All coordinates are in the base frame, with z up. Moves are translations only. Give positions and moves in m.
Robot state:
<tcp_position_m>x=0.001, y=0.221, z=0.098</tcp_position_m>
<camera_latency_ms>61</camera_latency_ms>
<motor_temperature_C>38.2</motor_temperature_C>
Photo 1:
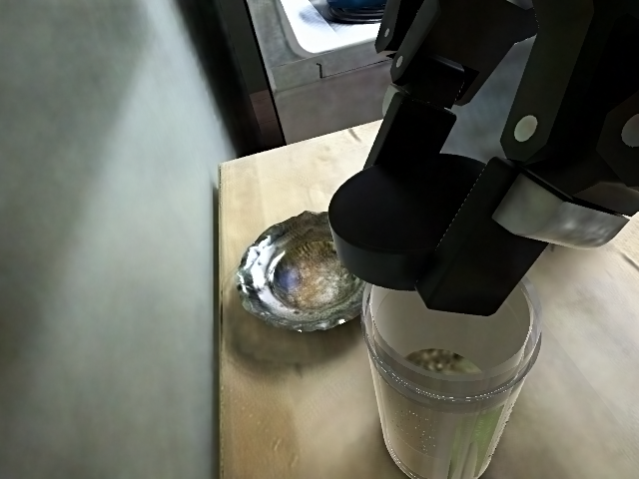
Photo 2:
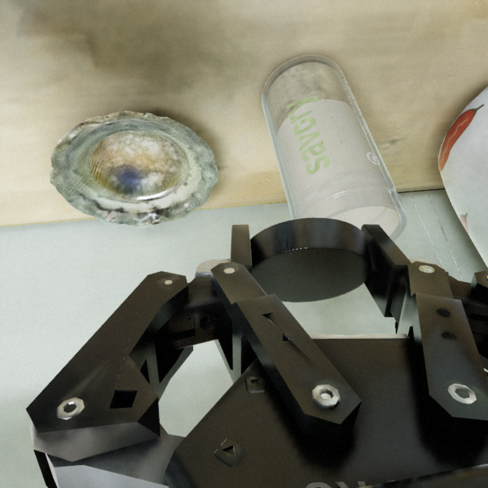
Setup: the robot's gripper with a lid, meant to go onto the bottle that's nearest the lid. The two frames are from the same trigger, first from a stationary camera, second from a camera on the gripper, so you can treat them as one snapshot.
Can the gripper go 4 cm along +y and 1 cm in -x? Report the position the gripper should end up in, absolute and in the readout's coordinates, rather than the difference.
x=-0.009, y=0.261, z=0.098

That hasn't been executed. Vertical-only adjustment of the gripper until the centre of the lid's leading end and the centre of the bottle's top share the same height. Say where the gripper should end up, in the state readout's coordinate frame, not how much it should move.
x=0.001, y=0.221, z=0.093
